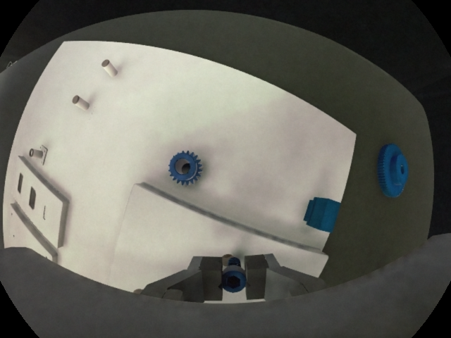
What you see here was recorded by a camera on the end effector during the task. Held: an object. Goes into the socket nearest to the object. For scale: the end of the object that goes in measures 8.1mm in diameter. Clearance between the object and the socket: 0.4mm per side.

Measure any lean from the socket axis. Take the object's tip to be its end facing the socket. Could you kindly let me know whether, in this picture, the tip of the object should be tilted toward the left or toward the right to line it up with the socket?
The tip should be tilted toward the left.

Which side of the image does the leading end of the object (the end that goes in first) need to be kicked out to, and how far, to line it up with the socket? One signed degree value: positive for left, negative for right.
6°

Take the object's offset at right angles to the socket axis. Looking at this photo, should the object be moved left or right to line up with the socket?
It should be moved left.

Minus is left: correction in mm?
-4 mm

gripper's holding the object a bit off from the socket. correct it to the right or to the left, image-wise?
to the left

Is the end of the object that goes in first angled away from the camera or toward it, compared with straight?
away

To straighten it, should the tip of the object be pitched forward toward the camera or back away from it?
The tip should be pitched forward toward the camera.
